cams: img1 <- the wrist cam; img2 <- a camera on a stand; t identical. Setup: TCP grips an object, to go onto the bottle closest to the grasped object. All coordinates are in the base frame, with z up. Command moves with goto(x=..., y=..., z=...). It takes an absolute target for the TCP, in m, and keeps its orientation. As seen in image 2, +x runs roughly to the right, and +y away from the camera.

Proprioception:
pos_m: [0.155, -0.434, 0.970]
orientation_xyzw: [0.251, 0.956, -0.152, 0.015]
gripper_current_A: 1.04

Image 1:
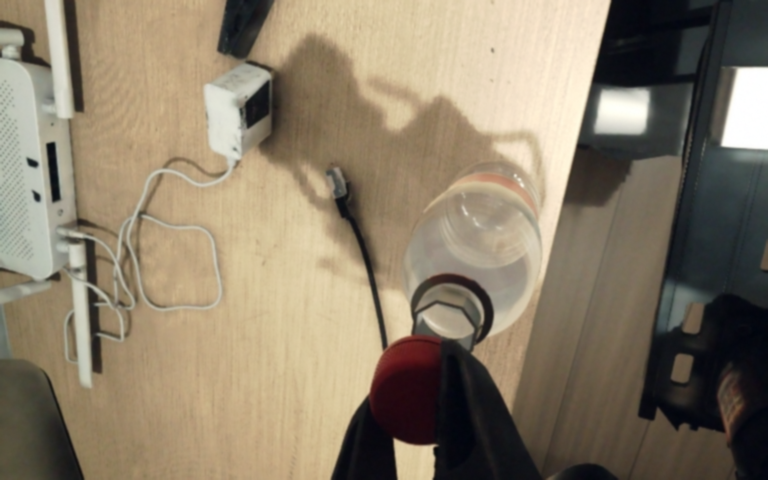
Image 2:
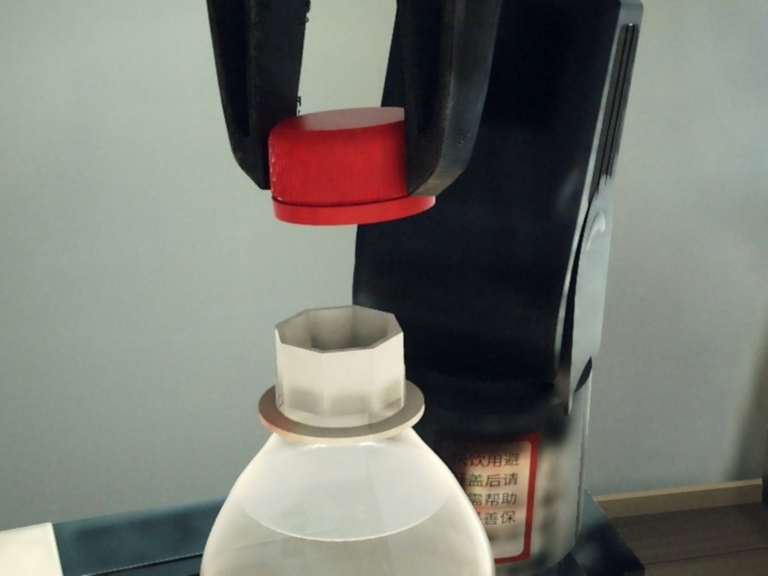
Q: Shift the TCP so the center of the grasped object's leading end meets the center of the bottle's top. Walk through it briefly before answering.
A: Now at [0.155, -0.434, 0.970]
Move by [-0.004, 0.001, -0.025]
x: 0.155 - 0.004 = 0.151
y: -0.434 + 0.001 = -0.433
z: 0.970 - 0.025 = 0.945
So: goto(x=0.151, y=-0.433, z=0.945)
